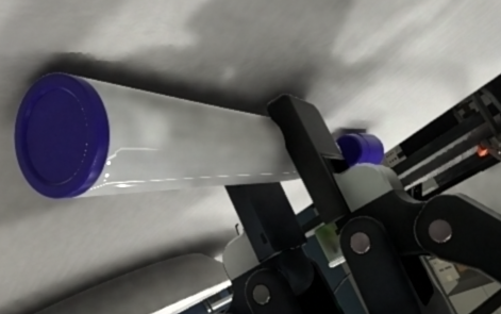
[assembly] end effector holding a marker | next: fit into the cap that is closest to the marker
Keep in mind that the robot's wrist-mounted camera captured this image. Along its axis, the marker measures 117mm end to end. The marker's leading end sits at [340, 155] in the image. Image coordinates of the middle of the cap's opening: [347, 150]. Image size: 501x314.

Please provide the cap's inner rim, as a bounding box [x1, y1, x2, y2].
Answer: [334, 136, 360, 164]
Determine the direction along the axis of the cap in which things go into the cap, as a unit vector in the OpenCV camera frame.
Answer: [0.40, -0.03, 0.92]
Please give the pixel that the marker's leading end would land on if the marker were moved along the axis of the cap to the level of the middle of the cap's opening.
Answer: [352, 155]
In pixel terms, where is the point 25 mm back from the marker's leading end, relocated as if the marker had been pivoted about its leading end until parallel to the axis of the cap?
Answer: [313, 155]
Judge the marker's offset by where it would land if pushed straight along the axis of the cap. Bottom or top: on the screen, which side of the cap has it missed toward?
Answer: bottom
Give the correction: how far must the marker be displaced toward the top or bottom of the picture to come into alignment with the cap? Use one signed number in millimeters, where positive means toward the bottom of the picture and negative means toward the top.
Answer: -2.2 mm
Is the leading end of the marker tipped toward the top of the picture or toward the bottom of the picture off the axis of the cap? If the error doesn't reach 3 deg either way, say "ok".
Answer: ok
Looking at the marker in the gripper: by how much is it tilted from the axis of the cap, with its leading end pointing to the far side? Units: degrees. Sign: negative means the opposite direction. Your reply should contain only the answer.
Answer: +0.8
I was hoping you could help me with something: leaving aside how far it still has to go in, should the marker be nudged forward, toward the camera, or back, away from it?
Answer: back
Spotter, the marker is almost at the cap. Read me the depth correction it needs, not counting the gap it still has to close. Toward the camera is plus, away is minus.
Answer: -2.7 mm
